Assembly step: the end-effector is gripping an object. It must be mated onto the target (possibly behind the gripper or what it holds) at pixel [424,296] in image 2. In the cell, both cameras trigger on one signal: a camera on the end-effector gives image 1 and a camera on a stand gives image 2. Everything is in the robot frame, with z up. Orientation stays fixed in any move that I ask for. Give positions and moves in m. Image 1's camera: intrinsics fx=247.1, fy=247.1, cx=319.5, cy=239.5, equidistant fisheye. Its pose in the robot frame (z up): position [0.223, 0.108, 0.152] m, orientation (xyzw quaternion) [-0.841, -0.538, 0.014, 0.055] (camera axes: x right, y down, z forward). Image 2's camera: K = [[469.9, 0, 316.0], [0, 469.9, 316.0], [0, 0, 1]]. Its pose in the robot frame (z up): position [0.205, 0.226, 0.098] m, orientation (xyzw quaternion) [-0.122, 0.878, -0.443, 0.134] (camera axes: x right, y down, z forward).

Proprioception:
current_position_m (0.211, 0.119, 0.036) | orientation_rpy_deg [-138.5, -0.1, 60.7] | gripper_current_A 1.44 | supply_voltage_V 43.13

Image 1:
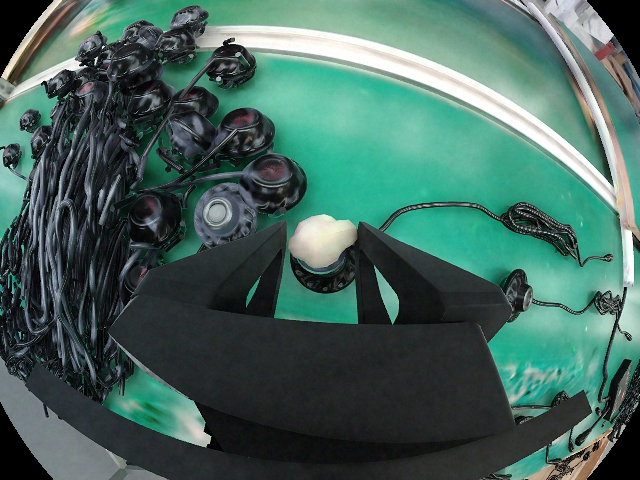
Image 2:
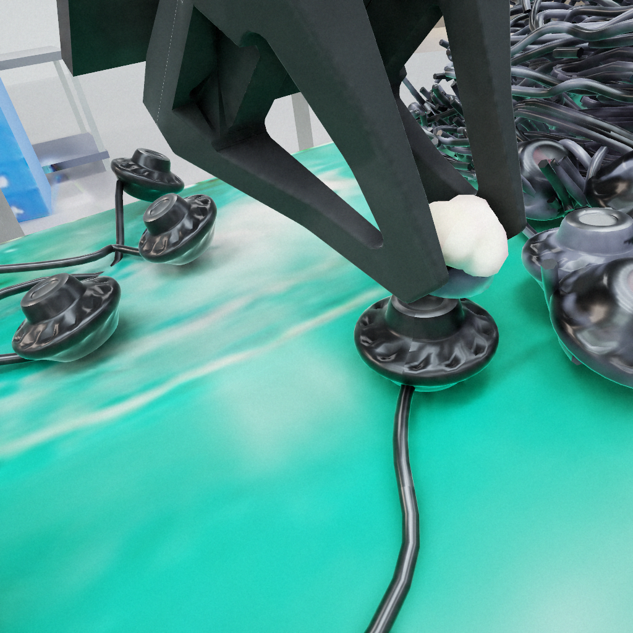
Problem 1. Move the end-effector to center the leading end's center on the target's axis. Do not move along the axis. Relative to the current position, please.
(0.005, 0.002, 0.000)
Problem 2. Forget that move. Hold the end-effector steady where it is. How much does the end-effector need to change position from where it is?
(0.000, 0.000, 0.000)
